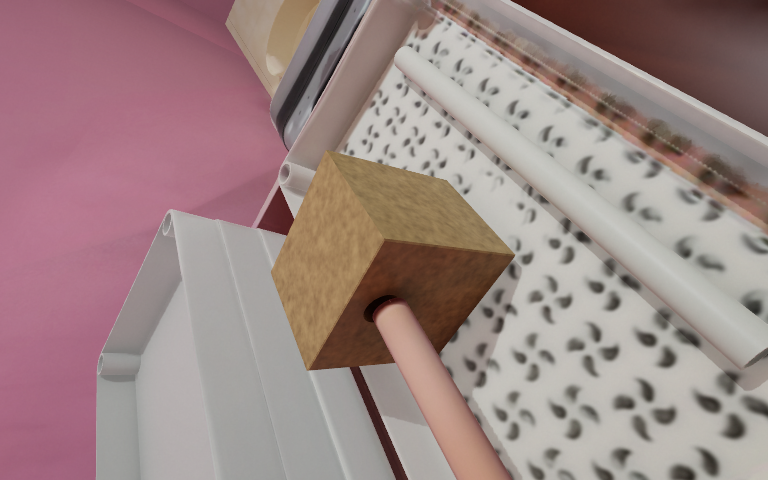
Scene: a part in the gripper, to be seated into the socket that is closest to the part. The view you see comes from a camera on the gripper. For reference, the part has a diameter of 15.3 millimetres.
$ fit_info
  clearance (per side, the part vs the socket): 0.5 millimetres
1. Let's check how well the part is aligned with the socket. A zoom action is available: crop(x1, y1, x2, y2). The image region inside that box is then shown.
crop(310, 250, 470, 410)
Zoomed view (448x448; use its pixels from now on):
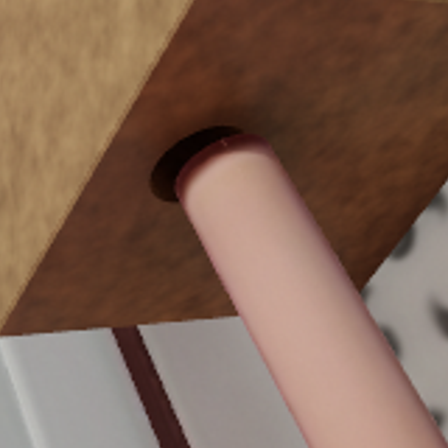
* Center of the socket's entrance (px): (200, 165)
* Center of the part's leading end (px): (223, 168)
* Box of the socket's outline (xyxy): [149, 125, 250, 202]
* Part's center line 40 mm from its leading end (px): (358, 410)
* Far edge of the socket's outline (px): (215, 190)
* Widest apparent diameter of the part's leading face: 105 px
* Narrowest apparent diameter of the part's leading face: 53 px
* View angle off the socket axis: 57°
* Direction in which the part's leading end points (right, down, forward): [-0.42, -0.67, 0.62]
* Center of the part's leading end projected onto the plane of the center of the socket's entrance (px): (215, 156)
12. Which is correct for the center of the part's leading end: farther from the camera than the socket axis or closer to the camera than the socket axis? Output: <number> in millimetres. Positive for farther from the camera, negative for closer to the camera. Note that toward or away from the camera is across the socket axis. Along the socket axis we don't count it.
0.0
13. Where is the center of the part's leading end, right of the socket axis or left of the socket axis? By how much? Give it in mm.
Right, 2.6 mm
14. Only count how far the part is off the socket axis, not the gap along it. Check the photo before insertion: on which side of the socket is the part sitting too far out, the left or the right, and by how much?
The right, 2.6 mm
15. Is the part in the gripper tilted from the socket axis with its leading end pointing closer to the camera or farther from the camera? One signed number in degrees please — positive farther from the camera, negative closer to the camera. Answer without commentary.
-2
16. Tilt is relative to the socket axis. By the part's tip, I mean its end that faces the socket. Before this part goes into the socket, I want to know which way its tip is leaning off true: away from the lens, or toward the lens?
Toward the lens
